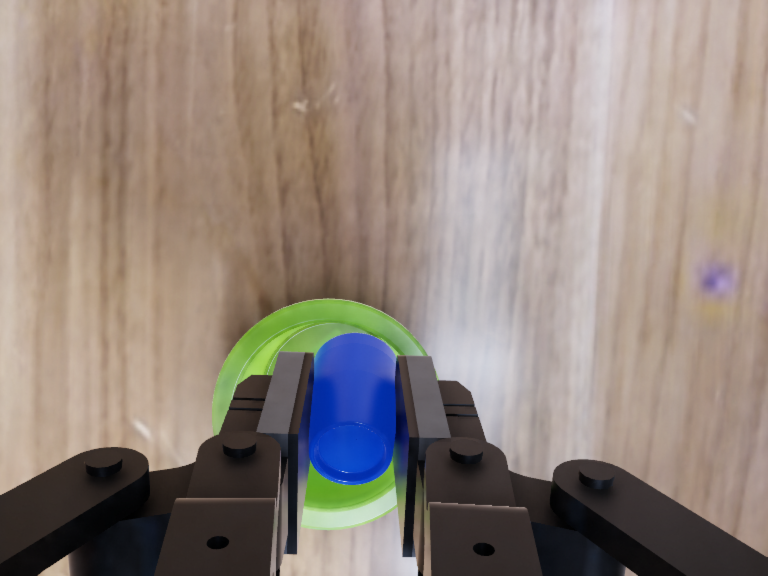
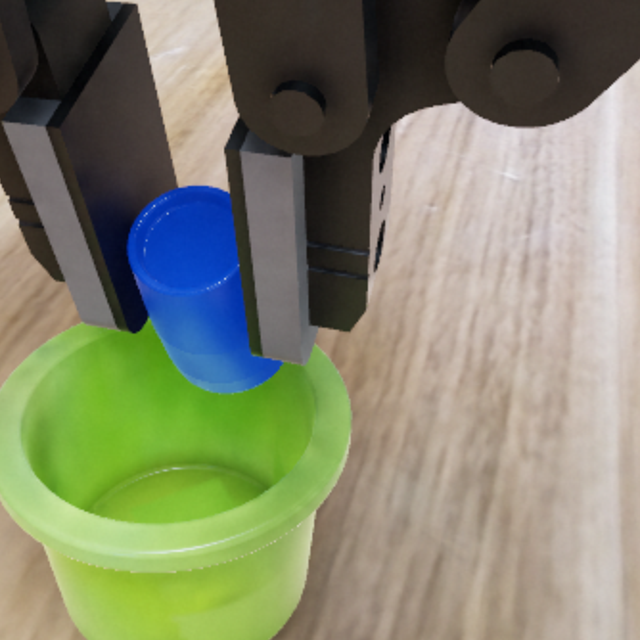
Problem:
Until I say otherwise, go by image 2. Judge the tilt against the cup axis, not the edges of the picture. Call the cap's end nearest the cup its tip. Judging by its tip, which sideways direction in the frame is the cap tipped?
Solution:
Right
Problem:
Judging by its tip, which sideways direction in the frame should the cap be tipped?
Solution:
Left
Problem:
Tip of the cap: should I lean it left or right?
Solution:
Left.
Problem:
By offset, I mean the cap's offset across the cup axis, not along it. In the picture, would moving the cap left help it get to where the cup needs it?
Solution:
Yes
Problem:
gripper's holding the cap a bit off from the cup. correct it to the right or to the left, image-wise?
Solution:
to the left
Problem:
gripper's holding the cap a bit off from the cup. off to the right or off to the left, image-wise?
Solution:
to the right
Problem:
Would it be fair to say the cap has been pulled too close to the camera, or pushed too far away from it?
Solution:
pushed
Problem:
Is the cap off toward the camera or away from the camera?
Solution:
away from the camera
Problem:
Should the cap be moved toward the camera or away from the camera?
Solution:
toward the camera
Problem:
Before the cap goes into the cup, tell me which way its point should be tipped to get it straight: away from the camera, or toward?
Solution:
Toward
